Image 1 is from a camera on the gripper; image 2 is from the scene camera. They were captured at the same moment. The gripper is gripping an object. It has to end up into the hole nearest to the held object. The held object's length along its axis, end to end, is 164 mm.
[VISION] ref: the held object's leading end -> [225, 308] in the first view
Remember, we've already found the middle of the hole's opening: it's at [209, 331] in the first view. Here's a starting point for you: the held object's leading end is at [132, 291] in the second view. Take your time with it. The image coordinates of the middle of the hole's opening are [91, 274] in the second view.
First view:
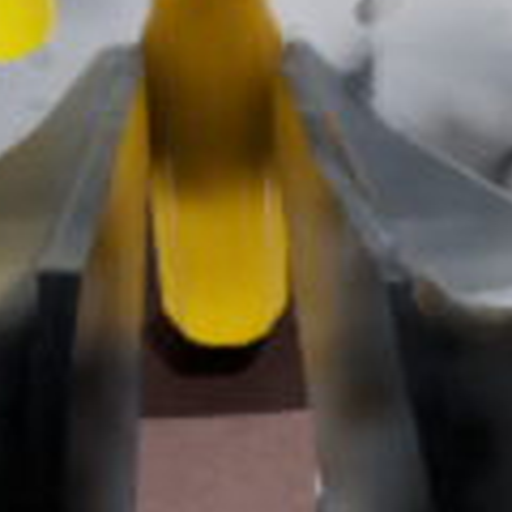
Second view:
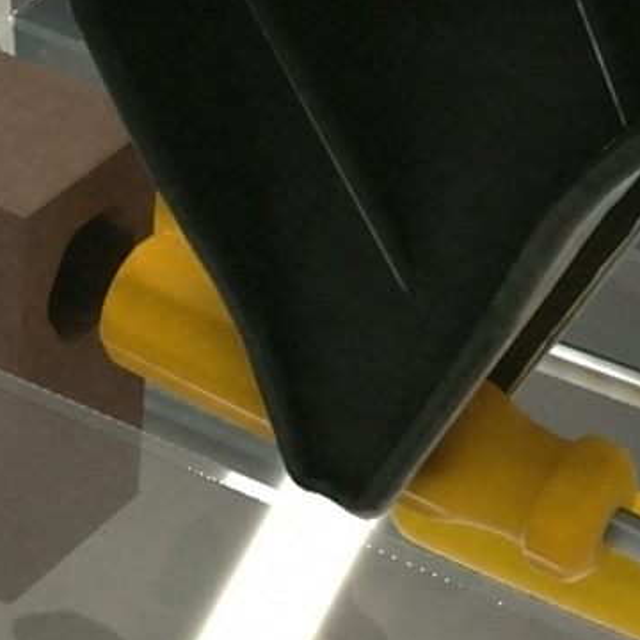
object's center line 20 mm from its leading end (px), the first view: [219, 209]
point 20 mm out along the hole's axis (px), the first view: [202, 243]
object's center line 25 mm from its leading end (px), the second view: [301, 373]
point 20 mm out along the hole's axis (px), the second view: [222, 332]
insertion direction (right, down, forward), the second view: [-0.82, -0.36, 0.44]
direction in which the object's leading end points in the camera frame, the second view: [-0.82, -0.40, 0.41]
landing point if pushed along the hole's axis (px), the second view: [79, 268]
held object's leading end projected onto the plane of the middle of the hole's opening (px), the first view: [227, 342]
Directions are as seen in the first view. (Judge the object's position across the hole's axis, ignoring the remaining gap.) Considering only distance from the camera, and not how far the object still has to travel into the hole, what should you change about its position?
Move it farther from the camera
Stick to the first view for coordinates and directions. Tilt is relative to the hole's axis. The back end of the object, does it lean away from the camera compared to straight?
Yes
